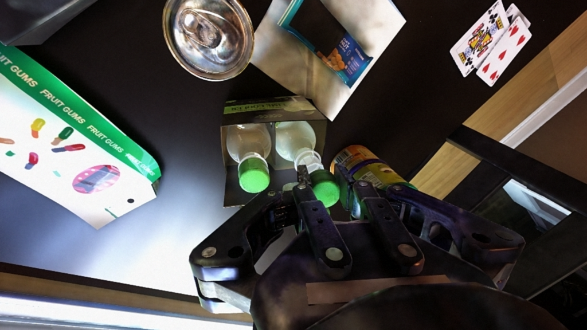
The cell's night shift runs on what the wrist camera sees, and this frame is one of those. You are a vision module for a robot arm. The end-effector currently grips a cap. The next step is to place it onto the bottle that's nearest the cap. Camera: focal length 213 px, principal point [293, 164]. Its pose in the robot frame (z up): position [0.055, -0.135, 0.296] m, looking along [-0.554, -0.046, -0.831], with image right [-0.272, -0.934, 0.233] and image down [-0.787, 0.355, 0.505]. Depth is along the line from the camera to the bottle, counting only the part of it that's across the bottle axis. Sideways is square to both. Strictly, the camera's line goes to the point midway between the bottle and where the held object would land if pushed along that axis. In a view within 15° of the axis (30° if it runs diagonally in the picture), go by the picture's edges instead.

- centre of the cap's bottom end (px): [320, 183]
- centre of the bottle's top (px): [313, 172]
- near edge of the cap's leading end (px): [313, 170]
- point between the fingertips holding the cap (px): [320, 174]
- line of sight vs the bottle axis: 38°
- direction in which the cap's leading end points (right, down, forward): [-0.06, -0.39, 0.92]
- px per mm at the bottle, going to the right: 1.1
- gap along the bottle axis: 1.61 cm
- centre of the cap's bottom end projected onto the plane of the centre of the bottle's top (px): [314, 172]
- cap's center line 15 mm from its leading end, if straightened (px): [326, 194]

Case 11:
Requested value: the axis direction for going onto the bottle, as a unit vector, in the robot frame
[0.00, 0.00, -1.00]

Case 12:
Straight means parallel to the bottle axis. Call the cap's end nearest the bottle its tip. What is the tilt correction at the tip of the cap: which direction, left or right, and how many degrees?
Left, 5°

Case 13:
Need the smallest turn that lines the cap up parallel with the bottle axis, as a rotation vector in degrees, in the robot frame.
[7, -11, 0]

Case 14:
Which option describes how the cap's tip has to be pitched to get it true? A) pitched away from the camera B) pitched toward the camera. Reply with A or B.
B

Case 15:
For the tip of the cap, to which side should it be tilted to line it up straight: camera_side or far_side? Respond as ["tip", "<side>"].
["tip", "camera_side"]
